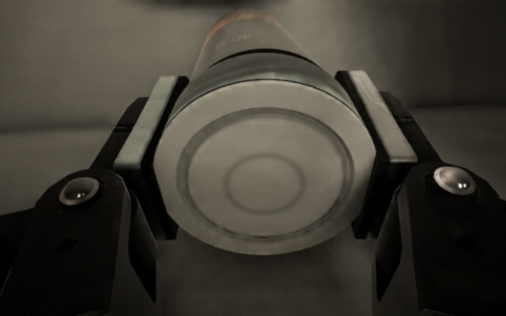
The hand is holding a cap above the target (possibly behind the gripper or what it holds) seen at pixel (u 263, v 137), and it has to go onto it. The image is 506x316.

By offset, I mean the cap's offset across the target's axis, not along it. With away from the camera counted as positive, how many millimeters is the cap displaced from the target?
-1.1 mm
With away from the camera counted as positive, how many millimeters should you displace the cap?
1.1 mm
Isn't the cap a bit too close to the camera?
Yes
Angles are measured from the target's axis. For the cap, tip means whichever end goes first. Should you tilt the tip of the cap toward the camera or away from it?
away
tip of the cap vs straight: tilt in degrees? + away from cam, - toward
-5°
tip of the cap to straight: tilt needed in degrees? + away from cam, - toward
+5°
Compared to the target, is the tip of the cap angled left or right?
Right.
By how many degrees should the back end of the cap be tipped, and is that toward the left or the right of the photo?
4°, toward the right.
